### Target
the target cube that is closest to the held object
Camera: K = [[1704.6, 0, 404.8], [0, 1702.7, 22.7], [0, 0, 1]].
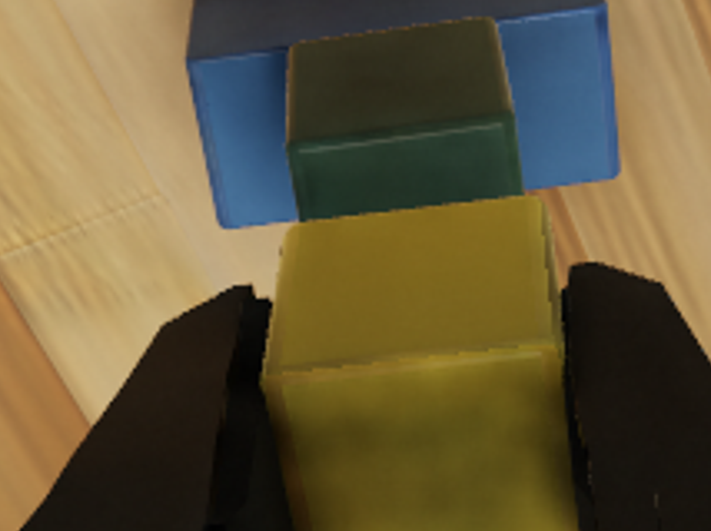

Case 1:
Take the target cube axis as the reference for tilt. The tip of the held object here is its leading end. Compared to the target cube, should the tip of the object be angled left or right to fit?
Left.
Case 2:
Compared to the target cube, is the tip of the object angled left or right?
Right.
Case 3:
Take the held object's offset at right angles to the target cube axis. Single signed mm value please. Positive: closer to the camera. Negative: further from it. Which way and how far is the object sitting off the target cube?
3.4
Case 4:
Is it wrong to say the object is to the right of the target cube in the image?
No
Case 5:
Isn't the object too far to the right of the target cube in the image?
Yes
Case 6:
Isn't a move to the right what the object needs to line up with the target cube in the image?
No
